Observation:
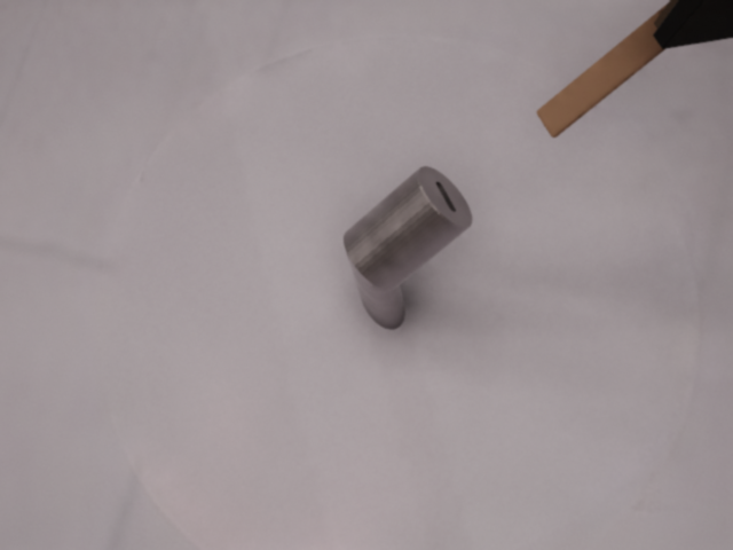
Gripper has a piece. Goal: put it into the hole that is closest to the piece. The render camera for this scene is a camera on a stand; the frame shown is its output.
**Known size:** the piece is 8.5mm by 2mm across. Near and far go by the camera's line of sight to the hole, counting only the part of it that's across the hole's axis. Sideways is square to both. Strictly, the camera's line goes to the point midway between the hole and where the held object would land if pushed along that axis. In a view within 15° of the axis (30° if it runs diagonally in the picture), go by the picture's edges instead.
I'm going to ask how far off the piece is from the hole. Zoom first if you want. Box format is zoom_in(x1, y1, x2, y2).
zoom_in(360, 0, 690, 330)
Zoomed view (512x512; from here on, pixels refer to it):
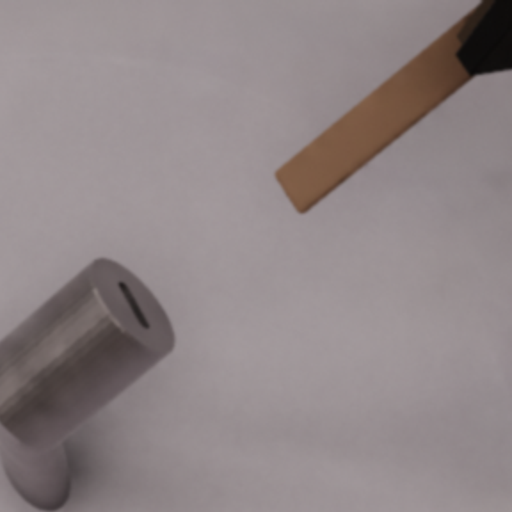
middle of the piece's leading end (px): (286, 194)
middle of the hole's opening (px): (133, 305)
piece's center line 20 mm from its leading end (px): (387, 113)
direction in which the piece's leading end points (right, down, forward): [-0.71, 0.58, 0.40]
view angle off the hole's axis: 68°
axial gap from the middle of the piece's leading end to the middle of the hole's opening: 29.5 mm
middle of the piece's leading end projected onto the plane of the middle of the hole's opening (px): (150, 309)
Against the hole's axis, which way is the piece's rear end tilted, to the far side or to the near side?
far side
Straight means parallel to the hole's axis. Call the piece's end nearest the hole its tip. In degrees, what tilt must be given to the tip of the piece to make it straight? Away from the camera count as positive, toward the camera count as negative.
+3°
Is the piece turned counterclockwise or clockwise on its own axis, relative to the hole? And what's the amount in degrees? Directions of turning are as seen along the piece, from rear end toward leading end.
2° counterclockwise
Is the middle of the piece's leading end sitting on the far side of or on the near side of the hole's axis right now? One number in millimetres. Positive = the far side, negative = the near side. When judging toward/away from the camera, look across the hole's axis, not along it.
4.4
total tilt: 3°
